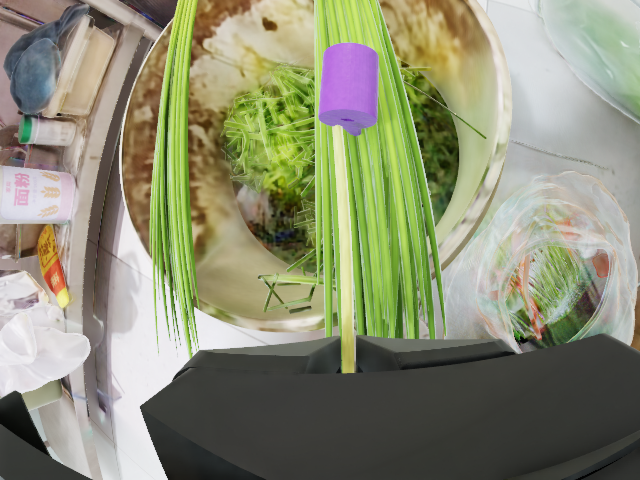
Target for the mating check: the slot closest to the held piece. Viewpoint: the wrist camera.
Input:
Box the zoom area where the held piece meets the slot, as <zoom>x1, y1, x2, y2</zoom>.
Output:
<zoom>270, 100, 390, 220</zoom>
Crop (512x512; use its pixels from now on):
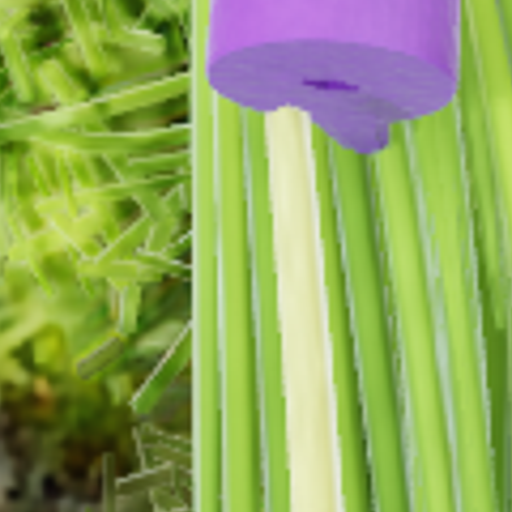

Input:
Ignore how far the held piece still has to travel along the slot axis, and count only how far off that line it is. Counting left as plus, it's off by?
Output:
4.1 mm

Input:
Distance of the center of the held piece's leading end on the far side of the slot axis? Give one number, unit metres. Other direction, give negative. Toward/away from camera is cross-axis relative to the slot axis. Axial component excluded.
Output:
-0.0077

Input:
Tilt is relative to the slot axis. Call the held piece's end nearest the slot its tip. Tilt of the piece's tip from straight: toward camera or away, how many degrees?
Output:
Away, 5°

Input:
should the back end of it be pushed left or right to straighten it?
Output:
left

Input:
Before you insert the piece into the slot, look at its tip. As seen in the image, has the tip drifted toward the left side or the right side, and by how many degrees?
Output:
The left side, 6 degrees
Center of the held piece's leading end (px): (286, 105)
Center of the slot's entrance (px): (330, 85)
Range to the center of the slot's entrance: 13.2 cm
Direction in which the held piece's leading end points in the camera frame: [-0.03, -1.00, 0.04]
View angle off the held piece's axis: 66°
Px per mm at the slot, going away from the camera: 3.4
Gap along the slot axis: 0.0051 m
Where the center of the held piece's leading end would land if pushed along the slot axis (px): (289, 55)
